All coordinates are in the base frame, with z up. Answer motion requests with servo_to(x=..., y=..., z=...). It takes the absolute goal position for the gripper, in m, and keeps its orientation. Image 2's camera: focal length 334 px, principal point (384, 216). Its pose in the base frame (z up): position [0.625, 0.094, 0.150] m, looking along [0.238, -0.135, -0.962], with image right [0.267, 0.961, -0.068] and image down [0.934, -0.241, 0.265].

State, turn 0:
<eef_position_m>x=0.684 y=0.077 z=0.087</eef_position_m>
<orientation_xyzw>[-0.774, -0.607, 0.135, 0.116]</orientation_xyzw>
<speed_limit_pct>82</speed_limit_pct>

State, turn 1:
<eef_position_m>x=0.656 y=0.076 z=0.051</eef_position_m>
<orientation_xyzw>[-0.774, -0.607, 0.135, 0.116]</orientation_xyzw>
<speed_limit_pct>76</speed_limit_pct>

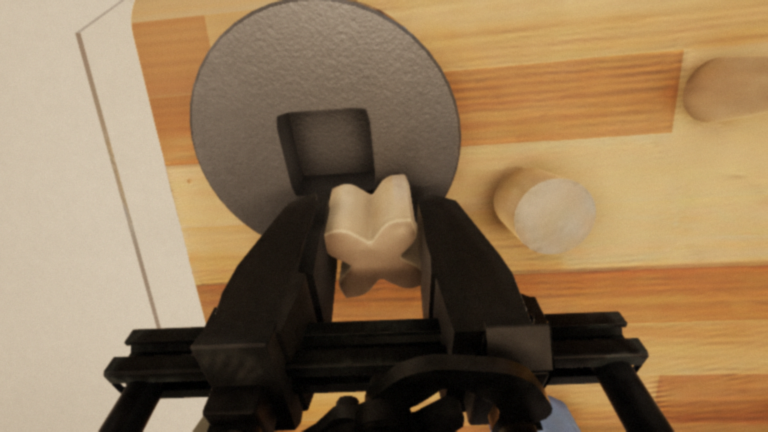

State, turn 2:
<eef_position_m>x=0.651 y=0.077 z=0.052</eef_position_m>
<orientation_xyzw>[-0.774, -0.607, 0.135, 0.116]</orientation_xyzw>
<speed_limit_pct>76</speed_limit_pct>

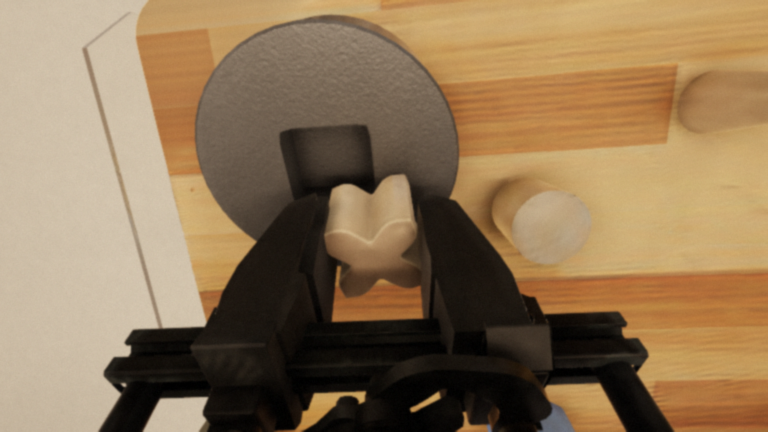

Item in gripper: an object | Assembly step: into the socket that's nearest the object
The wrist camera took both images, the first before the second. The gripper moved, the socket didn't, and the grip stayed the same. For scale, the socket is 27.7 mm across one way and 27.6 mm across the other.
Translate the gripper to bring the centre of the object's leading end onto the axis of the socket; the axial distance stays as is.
servo_to(x=0.634, y=0.067, z=0.057)

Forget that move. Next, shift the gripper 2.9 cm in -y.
servo_to(x=0.651, y=0.048, z=0.052)

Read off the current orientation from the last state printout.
[-0.774, -0.607, 0.135, 0.116]

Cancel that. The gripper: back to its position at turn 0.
servo_to(x=0.684, y=0.077, z=0.087)
